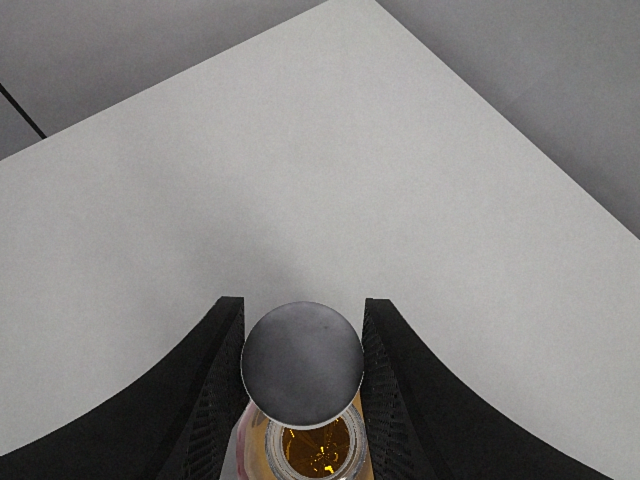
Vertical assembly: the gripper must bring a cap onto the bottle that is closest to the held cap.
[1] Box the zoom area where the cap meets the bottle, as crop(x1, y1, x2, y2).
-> crop(90, 170, 400, 480)
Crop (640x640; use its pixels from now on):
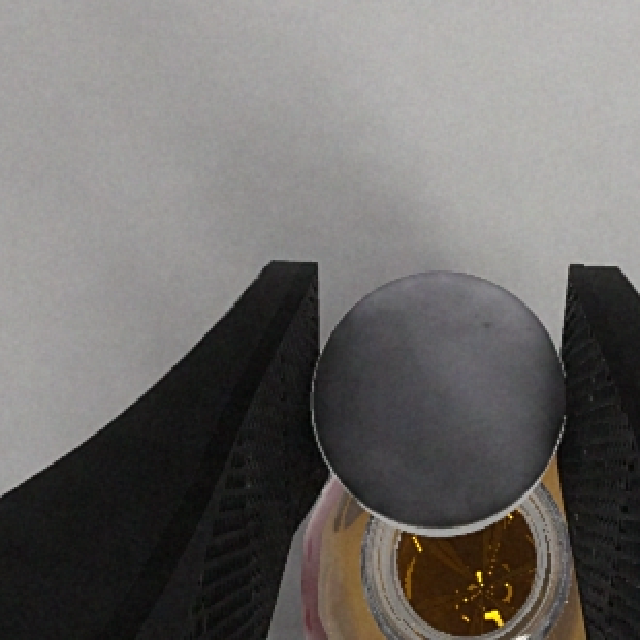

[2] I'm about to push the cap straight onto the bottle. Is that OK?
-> No. Move the cap 2.7 mm to the right and 15.9 mm toward the bottom of the picture. Then guide it straight on.

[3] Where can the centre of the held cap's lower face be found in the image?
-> [441, 410]

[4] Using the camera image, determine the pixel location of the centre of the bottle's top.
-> [463, 548]

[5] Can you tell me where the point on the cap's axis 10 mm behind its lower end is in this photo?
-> [439, 394]

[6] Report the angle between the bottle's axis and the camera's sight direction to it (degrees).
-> 4

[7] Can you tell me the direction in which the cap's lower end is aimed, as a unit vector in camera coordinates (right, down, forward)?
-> [-0.01, 0.44, 0.90]

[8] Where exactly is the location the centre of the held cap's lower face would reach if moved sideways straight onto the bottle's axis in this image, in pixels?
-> [461, 543]

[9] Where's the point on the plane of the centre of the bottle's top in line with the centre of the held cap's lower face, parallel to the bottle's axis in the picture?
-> [444, 423]

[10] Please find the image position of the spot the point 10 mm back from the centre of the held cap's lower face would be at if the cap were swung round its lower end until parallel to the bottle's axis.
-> [437, 394]
